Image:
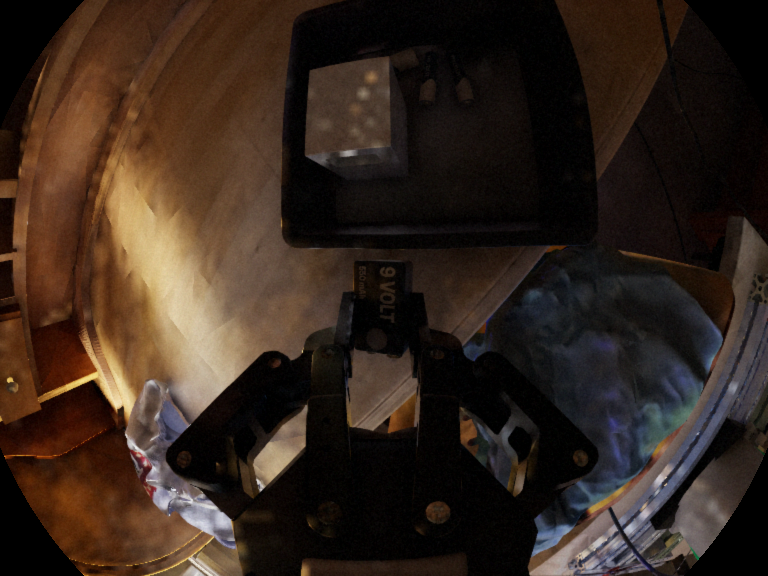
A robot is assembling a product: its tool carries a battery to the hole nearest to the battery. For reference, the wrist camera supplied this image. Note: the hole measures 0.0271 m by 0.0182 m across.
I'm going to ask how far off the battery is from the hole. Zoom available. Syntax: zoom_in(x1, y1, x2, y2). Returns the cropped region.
zoom_in(220, 120, 540, 440)
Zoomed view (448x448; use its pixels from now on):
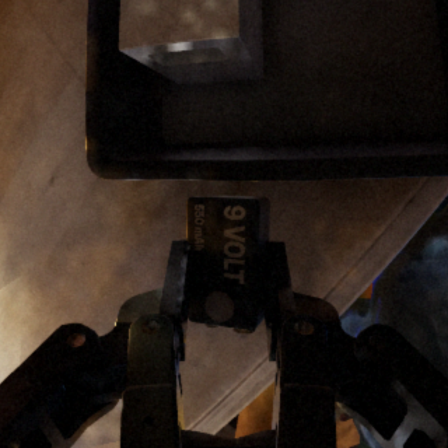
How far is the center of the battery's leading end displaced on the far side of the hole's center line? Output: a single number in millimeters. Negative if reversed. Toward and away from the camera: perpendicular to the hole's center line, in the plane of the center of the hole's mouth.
-11.2
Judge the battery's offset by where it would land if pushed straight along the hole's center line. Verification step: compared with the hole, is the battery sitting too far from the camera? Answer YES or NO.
NO
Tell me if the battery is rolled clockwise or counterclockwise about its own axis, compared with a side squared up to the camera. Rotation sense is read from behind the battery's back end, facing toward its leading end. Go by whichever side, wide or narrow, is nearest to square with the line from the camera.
counterclockwise
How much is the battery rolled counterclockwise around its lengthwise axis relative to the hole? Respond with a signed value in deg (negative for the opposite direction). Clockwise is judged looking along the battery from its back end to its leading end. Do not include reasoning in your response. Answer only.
9
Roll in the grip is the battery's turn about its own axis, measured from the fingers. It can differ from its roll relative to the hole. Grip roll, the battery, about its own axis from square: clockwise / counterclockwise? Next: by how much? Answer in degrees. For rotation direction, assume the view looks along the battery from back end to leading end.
21° counterclockwise
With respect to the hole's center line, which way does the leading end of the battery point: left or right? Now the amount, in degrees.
1° right
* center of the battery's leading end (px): [229, 196]
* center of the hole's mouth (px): [188, 57]
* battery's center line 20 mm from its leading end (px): [228, 253]
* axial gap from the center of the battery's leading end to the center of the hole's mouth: 52.5 mm
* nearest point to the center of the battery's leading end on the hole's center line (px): [189, 195]
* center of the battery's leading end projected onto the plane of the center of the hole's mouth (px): [227, 48]
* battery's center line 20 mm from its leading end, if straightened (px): [229, 253]
